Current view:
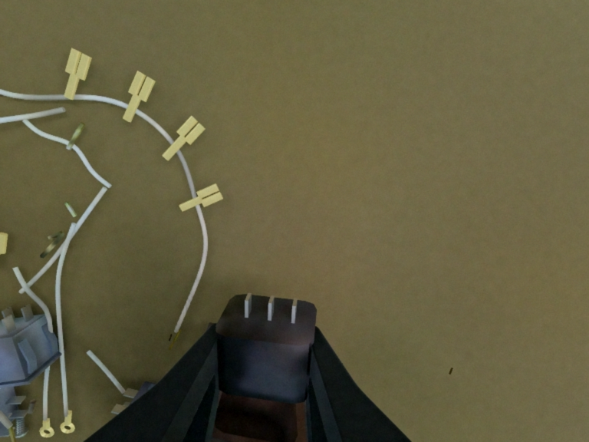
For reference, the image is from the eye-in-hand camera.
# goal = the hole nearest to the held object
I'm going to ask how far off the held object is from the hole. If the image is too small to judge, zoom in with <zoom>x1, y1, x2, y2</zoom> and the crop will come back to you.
<zoom>190, 232, 400, 442</zoom>
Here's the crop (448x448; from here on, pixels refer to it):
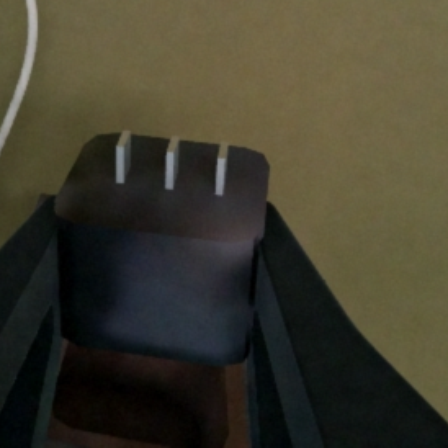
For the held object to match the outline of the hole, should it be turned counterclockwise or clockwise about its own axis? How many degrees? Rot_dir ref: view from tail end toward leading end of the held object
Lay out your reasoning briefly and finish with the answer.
Across its leading end, its midline runs from (73, 285) to (256, 309)
Matched to the hole, that would run from (70, 295) to (256, 298)
So it's rolled about 9° clockwise
Final answer: Counterclockwise, 9°
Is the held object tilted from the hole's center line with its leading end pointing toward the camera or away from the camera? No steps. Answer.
Away
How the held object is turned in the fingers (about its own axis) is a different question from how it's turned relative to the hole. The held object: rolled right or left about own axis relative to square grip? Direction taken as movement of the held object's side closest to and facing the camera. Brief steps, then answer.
Across its leading end, its midline runs from (73, 285) to (256, 309)
Square in the fingers, that would run from (70, 295) to (256, 298)
So it's rolled about 9° left
Final answer: Left
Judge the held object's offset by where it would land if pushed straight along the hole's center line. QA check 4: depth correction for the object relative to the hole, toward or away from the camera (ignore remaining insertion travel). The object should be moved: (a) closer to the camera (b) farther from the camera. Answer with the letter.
b
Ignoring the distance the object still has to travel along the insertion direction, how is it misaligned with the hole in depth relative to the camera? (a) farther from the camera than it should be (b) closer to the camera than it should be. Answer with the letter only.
b
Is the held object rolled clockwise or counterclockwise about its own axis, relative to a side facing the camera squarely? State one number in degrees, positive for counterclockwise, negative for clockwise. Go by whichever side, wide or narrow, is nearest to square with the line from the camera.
-10
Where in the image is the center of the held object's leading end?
(164, 297)
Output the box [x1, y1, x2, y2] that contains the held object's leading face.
[50, 237, 261, 371]
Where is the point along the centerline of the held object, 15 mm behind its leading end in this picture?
(166, 217)
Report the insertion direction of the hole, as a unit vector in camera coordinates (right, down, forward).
[-0.29, 0.92, 0.25]
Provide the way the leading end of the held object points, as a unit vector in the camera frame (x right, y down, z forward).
[-0.05, 0.93, 0.35]
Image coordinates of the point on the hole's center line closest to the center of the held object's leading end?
(186, 254)
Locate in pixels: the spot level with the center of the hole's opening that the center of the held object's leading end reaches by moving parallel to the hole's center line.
(119, 433)
